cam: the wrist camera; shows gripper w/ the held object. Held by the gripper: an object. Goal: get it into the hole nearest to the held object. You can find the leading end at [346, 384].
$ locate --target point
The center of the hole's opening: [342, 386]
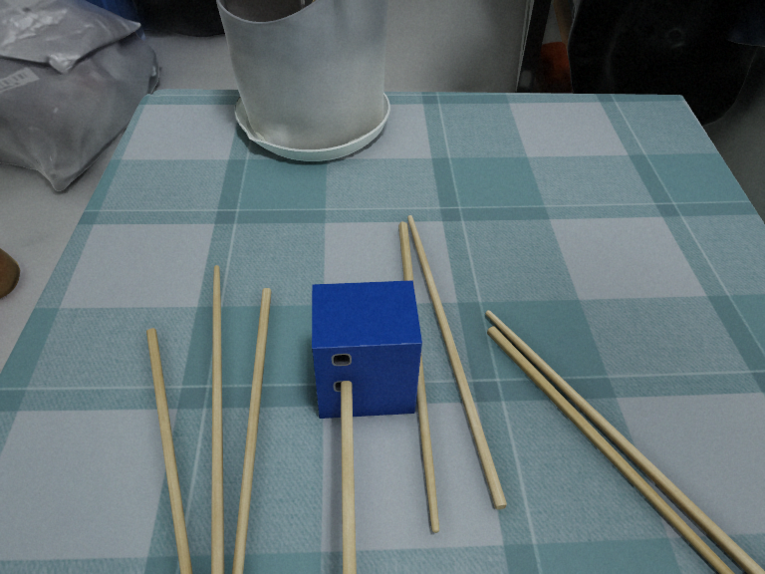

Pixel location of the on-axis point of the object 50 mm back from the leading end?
[347, 477]

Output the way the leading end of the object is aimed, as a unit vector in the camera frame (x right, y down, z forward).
[-0.06, -0.64, 0.77]

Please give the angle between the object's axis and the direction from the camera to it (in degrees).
48 degrees

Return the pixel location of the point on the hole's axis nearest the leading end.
[343, 390]

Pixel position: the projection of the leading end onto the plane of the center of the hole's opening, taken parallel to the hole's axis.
[346, 379]

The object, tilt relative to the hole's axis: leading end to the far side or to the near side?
Far side

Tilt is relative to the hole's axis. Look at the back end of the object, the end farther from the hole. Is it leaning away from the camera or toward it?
Toward it

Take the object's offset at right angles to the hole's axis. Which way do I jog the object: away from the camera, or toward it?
away

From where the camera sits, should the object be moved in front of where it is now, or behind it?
behind

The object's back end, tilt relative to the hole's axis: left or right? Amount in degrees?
Left, 1 degree

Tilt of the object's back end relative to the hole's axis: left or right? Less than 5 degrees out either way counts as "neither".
neither

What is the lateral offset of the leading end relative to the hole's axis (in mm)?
5.4 mm

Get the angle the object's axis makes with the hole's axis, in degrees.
7 degrees
